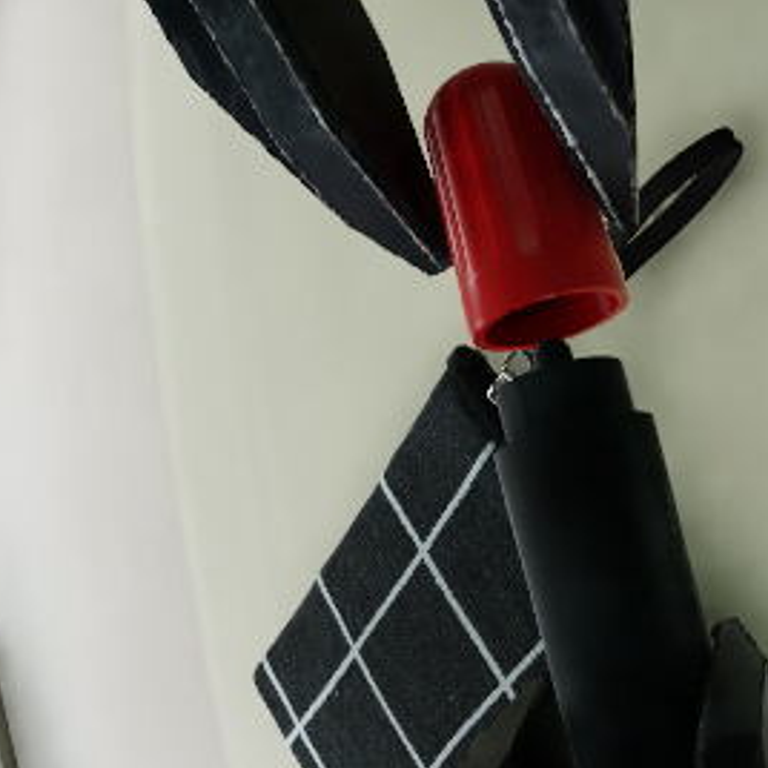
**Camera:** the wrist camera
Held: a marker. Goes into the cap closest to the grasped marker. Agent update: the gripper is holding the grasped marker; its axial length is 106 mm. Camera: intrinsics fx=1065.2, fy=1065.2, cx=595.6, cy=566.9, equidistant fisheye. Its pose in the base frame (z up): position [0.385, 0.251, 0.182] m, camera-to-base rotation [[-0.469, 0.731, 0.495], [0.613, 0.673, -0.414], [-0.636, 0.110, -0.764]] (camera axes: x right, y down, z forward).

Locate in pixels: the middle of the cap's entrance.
x=551, y=320
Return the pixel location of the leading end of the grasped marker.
x=547, y=337
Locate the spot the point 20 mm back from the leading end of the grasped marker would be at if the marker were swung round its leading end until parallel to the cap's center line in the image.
x=594, y=499
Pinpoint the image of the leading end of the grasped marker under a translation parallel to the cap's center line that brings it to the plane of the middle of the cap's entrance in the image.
x=542, y=319
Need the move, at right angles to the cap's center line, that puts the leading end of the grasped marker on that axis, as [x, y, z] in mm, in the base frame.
[0.1, -0.1, -1.7]
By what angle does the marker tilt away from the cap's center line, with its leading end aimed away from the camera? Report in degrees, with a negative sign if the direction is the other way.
-0.9
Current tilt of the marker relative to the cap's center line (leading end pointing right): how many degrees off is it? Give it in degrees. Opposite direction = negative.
1.5
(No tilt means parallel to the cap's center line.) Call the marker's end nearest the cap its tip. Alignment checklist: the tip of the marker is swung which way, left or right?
right
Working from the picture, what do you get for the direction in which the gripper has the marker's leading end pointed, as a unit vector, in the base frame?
[-0.56, -0.83, 0.01]
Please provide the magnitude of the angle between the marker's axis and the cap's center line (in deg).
1.8
